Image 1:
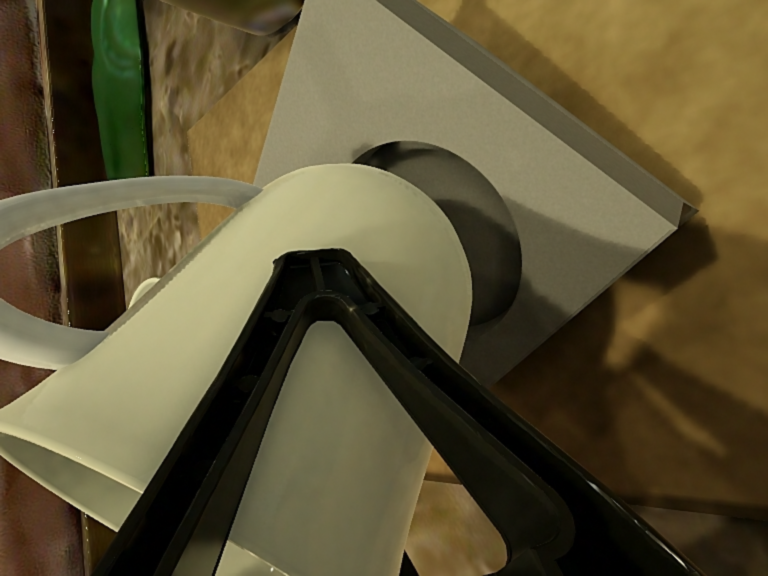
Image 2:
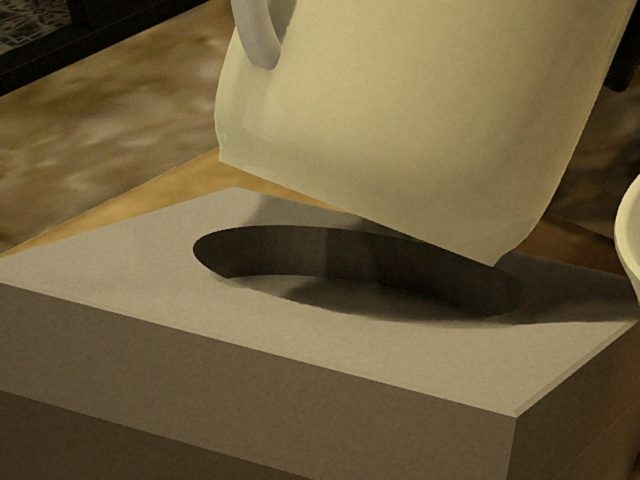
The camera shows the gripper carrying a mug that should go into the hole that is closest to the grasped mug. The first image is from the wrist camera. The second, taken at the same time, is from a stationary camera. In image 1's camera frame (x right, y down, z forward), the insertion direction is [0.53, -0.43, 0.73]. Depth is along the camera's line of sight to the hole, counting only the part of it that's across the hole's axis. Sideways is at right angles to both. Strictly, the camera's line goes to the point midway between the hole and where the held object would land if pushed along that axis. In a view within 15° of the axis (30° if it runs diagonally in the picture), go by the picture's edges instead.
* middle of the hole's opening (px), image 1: (415, 251)
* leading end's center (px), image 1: (370, 249)
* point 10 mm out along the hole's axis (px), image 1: (400, 262)
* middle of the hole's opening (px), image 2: (360, 269)
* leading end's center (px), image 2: (355, 213)
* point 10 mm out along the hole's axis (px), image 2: (367, 226)
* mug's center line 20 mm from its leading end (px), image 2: (388, 128)
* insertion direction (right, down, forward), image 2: [-0.14, 0.96, 0.23]
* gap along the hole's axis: 14 mm
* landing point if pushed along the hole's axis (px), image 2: (346, 277)
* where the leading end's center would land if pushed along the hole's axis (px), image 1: (393, 234)

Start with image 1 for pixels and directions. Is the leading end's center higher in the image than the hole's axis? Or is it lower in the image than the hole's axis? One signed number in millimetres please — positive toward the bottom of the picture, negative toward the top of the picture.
-9

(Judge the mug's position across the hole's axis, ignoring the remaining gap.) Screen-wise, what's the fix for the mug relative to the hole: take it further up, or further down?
Take it further down on the screen.

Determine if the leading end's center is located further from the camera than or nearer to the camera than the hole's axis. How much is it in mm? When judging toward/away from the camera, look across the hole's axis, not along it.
4 mm further

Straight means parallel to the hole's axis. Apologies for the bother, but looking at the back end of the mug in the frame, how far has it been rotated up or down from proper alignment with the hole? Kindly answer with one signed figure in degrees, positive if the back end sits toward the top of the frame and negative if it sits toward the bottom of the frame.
-17°

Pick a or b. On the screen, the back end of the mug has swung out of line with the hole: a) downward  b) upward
a
